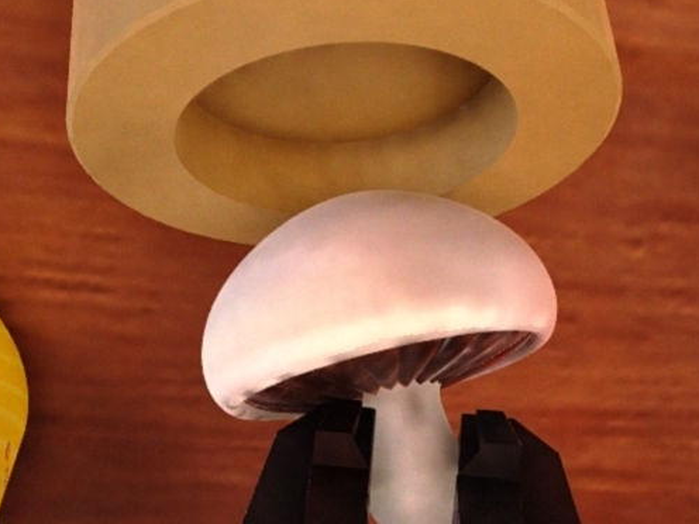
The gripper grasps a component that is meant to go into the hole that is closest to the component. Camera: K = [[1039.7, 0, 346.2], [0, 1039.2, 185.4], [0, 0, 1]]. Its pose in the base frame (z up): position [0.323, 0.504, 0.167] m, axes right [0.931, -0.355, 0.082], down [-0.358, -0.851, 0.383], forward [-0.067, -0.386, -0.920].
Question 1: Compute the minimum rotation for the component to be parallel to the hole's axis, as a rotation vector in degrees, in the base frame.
[-8, -4, -6]
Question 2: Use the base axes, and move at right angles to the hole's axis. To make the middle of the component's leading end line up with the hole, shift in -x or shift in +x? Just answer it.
+x
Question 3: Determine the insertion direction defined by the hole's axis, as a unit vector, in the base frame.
[0.22, 0.61, -0.76]
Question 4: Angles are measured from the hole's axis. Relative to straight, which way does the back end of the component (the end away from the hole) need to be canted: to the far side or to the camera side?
Camera side
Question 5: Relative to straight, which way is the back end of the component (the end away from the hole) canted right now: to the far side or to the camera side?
Far side
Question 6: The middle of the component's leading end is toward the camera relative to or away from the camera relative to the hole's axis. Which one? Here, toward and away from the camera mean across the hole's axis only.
away
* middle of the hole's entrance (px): (346, 140)
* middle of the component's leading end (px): (347, 200)
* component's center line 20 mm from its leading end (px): (382, 345)
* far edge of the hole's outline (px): (352, 213)
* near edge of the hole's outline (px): (339, 42)
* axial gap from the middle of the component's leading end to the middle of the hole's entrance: 1.9 mm
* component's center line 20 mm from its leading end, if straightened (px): (358, 344)
